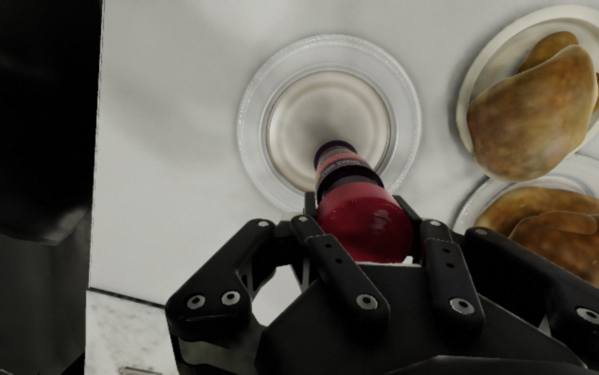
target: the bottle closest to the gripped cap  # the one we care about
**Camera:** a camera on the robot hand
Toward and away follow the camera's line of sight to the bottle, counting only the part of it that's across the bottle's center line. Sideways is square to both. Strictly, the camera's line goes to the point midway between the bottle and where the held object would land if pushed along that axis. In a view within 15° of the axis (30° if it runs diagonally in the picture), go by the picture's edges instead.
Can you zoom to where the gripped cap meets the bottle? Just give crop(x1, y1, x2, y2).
crop(280, 150, 440, 310)
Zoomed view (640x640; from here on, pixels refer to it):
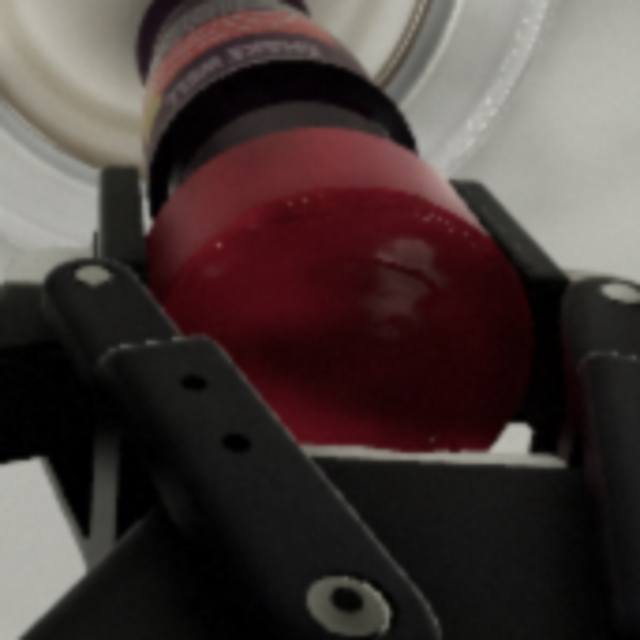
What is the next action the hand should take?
Shift the gripped cap 2.4 mm to the right and 4.4 mm further from the camera. Then slide it straight on.
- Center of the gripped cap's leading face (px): [305, 286]
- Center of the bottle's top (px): [294, 215]
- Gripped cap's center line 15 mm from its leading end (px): [327, 341]
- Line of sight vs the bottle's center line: 27.4°
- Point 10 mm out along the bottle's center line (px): [304, 241]
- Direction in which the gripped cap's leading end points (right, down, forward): [0.02, -0.37, 0.93]
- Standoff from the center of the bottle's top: 30.5 mm
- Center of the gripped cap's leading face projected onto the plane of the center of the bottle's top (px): [272, 199]
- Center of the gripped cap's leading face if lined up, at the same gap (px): [330, 304]
